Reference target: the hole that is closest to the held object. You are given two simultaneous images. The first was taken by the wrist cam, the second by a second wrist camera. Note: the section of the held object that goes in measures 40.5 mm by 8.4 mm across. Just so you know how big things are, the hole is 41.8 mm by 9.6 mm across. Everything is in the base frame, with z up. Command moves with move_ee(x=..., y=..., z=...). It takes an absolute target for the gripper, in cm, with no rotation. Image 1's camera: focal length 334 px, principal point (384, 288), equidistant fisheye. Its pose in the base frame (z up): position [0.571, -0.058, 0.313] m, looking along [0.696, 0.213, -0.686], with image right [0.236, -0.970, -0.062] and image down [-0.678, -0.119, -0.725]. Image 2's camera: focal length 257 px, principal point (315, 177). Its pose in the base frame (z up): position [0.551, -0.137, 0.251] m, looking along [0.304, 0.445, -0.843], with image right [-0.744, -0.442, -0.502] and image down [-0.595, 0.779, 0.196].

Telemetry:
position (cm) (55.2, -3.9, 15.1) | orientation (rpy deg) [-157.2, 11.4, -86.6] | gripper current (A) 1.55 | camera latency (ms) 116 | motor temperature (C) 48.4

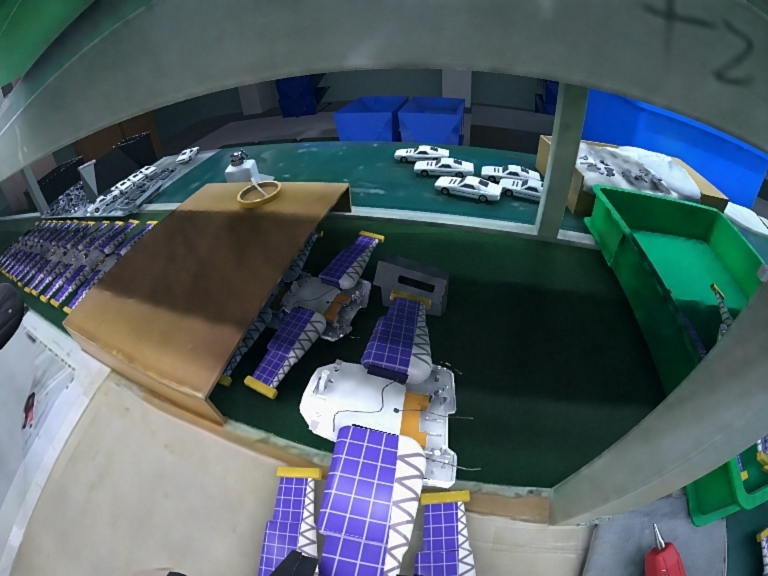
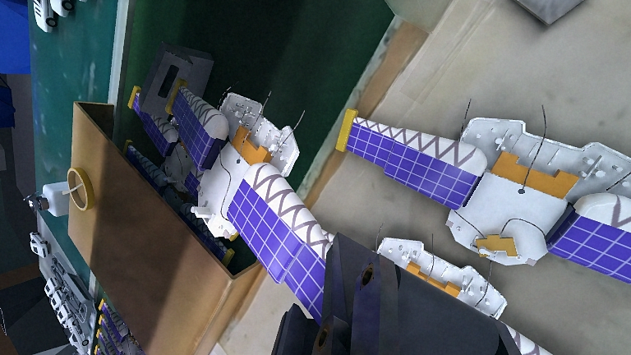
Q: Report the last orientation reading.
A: [-157.2, 11.4, -86.6]
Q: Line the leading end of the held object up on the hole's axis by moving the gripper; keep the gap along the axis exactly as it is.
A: move_ee(x=55.3, y=-3.9, z=15.2)
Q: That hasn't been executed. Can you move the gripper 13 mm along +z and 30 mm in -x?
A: move_ee(x=52.2, y=-3.9, z=16.4)
